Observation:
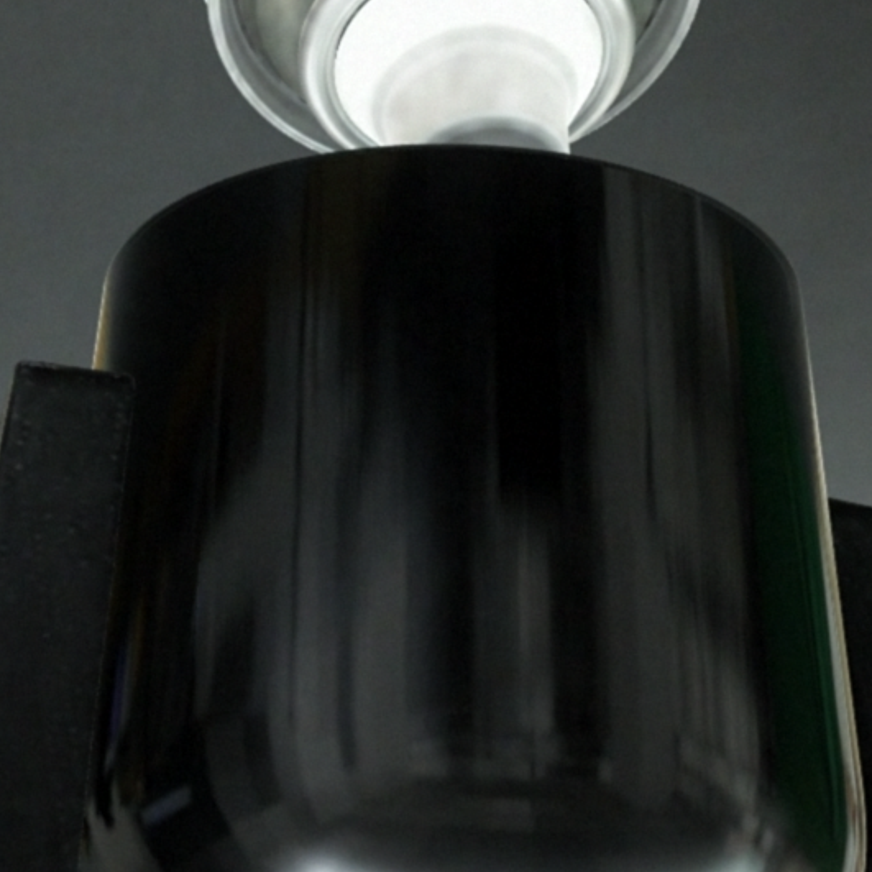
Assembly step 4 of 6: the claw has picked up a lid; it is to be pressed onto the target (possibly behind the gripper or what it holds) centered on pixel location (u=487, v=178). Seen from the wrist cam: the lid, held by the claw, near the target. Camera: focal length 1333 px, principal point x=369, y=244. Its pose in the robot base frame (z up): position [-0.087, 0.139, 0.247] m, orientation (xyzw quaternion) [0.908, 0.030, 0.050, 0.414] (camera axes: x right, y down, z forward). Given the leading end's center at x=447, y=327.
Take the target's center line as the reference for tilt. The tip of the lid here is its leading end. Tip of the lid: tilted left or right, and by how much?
Right by 7.7°

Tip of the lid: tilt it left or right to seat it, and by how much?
Left by 7.7°

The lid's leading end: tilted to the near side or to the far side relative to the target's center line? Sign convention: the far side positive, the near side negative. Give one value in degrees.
-11.1

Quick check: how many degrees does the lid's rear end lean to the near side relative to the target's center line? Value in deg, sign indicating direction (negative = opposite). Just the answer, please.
-11.1

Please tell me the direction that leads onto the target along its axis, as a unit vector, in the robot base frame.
[0.00, 0.00, -1.00]

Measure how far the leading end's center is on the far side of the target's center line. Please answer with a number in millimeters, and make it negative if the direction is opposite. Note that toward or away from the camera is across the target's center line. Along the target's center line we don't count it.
-4.1

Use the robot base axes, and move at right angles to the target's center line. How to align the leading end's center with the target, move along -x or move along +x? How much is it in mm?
6.0 mm +x

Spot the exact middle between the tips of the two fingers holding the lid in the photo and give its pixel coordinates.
x=435, y=455

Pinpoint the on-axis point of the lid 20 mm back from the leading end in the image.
x=444, y=584

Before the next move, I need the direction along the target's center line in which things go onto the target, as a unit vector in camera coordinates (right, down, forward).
[-0.07, -0.76, 0.65]

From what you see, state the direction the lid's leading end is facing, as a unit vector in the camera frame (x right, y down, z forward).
[0.04, -0.88, 0.48]

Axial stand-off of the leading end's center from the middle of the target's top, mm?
18.8 mm

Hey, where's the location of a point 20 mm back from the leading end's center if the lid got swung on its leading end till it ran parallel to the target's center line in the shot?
x=477, y=561

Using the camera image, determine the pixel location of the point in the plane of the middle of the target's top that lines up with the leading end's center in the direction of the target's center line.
x=424, y=155

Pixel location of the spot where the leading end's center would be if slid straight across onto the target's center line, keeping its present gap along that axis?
x=516, y=348

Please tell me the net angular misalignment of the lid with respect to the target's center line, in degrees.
13.5
